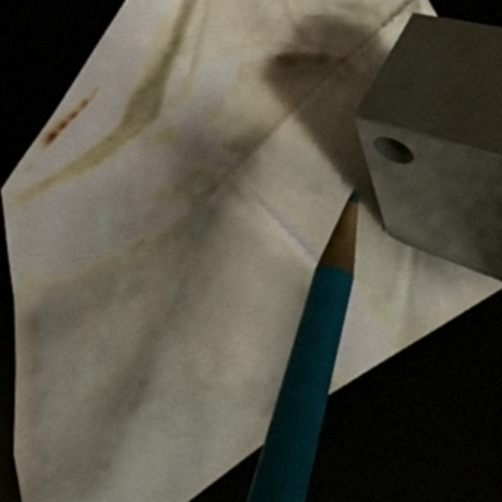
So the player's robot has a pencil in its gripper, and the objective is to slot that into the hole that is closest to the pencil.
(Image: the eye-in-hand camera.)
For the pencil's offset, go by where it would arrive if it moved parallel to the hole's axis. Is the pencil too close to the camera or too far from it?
Too far
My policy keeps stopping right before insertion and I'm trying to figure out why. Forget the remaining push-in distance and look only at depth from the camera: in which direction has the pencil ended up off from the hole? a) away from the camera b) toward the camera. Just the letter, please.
a
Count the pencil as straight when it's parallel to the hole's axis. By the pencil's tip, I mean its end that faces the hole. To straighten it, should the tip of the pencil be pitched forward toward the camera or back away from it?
The tip should be pitched forward toward the camera.
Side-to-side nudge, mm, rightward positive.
4 mm
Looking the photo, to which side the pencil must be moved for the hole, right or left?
Right
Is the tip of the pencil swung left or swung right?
It's swung left.
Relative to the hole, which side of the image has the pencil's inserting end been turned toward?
Left
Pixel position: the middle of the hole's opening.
[393, 150]
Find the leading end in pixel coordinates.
[358, 180]
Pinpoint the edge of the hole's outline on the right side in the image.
[413, 160]
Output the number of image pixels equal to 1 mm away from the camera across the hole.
2.1
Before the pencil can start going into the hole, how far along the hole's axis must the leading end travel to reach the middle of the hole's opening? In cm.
0.9 cm
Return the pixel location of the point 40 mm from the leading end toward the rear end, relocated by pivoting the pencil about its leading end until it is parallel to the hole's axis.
[246, 400]
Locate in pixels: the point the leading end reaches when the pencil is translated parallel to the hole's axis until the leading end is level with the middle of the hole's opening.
[376, 145]
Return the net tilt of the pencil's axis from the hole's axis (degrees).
16°
